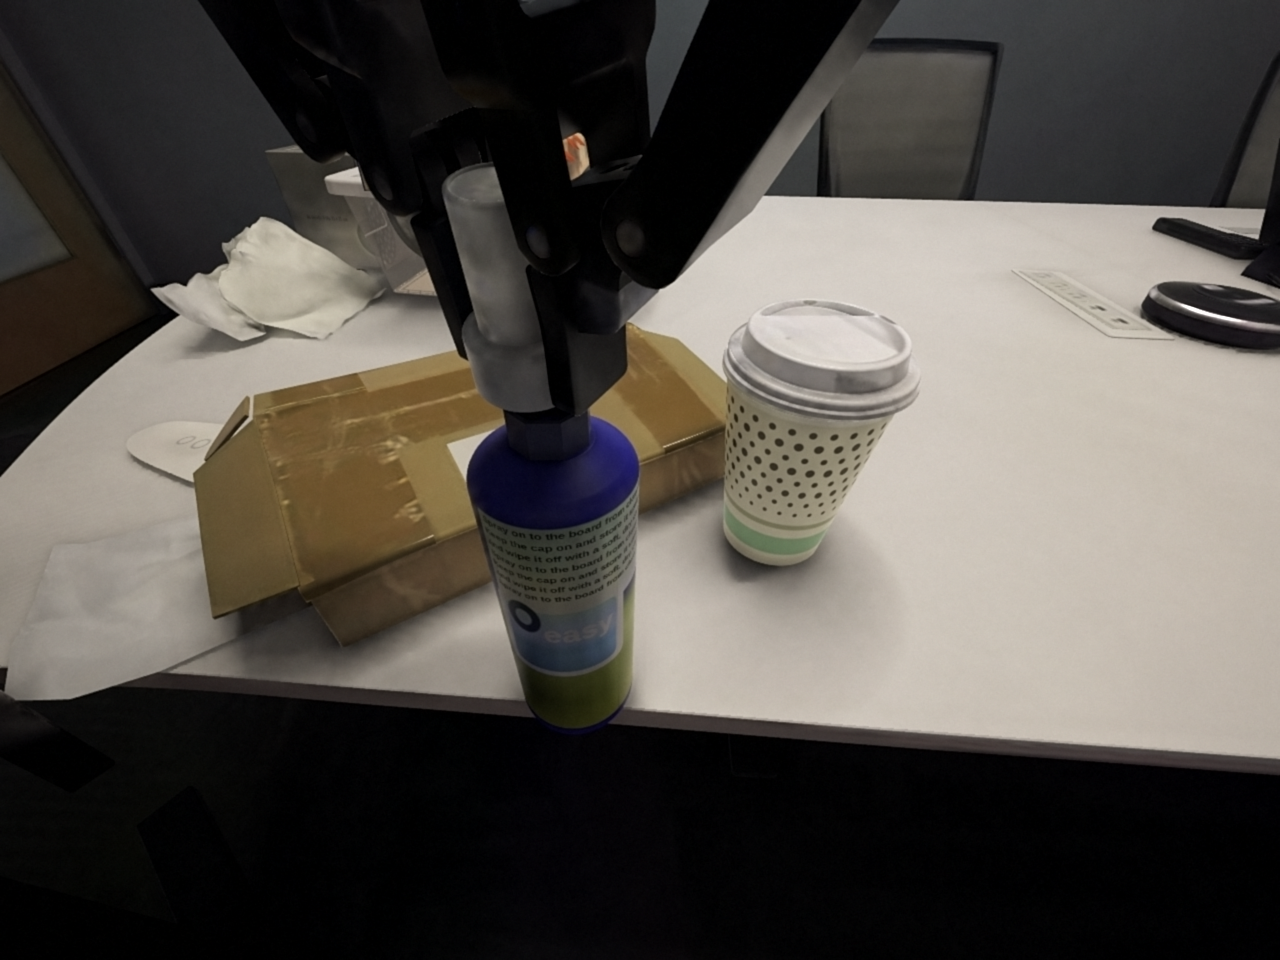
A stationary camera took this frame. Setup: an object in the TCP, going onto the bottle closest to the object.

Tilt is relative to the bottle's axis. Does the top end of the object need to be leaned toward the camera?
No
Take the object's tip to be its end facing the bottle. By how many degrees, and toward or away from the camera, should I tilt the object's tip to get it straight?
11.1 degrees, toward the camera.
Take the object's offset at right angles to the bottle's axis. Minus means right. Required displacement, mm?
-2.9 mm
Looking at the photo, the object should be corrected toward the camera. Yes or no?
Yes
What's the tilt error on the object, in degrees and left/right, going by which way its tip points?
3.0° right
